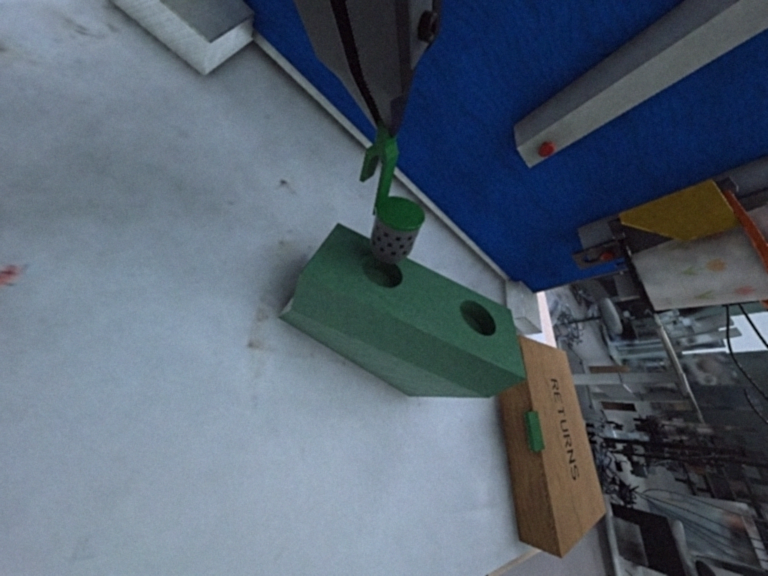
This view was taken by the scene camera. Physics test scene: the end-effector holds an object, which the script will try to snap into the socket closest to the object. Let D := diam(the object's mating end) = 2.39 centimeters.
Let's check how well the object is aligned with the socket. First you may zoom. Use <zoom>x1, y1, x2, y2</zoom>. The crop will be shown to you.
<zoom>280, 100, 580, 400</zoom>
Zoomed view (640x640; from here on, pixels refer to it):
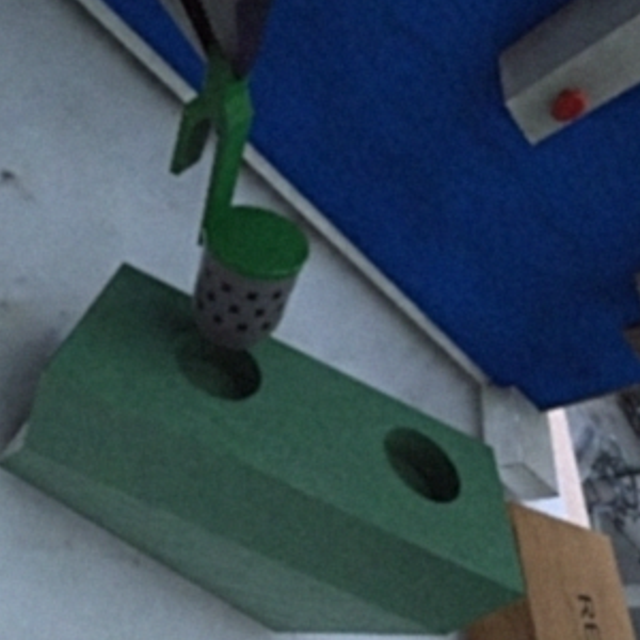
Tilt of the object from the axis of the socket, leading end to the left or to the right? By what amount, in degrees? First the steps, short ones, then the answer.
Leading end at [232, 322]
50 mm back along its center line: [286, 141]
If it were straight, that would be at [331, 146]
The difference has a component of 40.7 px to the left
At about 4.97 px/mm, that's 40.7 / 4.97 = 8.2 mm
Its rear end leans asin(8.2 / 50) = 9° that way, so its leading end points to the right
Final answer: right, 9°
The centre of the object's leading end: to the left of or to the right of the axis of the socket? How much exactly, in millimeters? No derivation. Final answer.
left, 2.3 mm
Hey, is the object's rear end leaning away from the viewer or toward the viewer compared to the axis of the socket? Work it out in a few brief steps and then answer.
If it were straight, the object would be seen about 56° from end-on
It's seen about 47° from end-on
Its rear end leans 56 - 47 = 9° toward the viewer, so its leading end points away from the viewer
Final answer: toward
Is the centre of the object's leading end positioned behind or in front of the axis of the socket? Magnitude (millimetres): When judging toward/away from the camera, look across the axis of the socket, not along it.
behind, 6.2 mm
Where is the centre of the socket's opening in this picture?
[218, 363]
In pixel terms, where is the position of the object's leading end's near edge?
[219, 347]
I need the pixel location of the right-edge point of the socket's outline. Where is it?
[260, 387]
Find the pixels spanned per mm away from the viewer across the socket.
2.3
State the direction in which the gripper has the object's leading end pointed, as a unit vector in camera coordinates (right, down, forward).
[-0.19, 0.60, 0.78]
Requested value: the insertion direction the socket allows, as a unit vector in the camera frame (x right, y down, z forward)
[-0.40, 0.63, 0.67]
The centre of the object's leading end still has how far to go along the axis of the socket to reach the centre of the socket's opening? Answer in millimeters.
9.8 mm
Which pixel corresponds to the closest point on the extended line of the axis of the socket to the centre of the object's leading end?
[233, 338]
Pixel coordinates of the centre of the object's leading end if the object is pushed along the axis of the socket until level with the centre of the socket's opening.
[218, 347]
